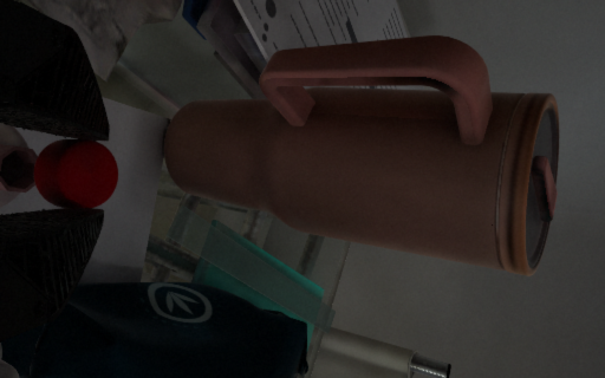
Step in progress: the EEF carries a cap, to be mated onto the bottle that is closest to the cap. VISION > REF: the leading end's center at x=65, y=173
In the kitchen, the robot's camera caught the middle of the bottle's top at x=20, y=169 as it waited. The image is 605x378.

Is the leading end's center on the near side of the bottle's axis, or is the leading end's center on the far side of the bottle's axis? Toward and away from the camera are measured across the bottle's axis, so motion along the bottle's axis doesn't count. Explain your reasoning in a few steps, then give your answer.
Leading end at x=65, y=173, bottle at x=20, y=169
Gap along the axis ≈ 33.6 mm
Pushed straight on, it lands at x=14, y=165
Its miss has a component of 6.7 px to the near side
Scale that way ≈ 2.55 px/mm
Offset = 6.7 / 2.55 = 2.6 mm
Answer: near side

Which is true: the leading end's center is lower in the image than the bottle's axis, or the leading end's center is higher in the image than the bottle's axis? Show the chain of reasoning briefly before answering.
Leading end at x=65, y=173, bottle at x=20, y=169
Gap along the axis ≈ 33.6 mm
Pushed straight on, it lands at x=14, y=165
Its miss has a component of 2.7 px toward the top of the picture
Scale that way ≈ 2.57 px/mm
Offset = 2.7 / 2.57 = 1.1 mm
Answer: higher

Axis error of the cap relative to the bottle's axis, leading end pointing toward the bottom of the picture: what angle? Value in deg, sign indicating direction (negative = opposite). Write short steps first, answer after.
Leading end at x=65, y=173
10 mm back along its center line: x=81, y=174
If it were straight, that would be at x=82, y=176
The difference has a component of 1.9 px toward the top of the picture
At about 2.92 px/mm, that's 1.9 / 2.92 = 0.7 mm
Its tail end leans asin(0.7 / 10) = 4° that way, so its leading end points toward the bottom of the picture
Answer: 4
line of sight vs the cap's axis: 31°
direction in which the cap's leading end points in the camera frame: [-0.82, -0.04, 0.57]
